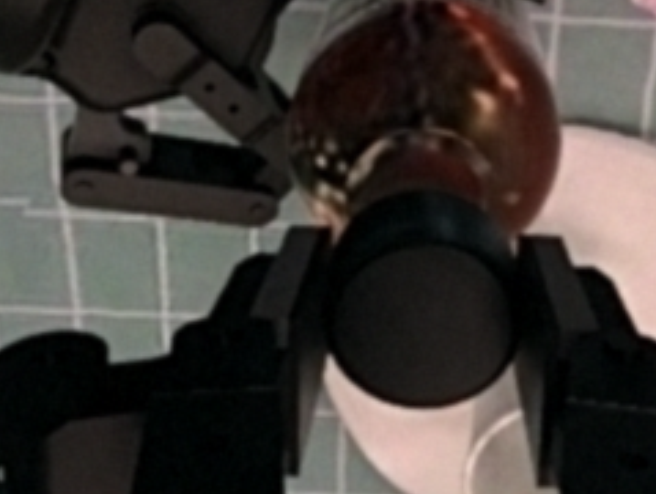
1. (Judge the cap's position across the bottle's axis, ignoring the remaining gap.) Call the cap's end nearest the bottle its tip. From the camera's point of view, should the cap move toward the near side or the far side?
Toward the far side.

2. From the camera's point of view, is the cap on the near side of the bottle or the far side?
The near side.

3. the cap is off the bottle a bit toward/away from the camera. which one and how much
toward, 4.9 mm

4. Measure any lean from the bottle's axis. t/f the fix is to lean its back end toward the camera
false

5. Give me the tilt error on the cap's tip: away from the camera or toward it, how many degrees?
Away from the camera, 4°
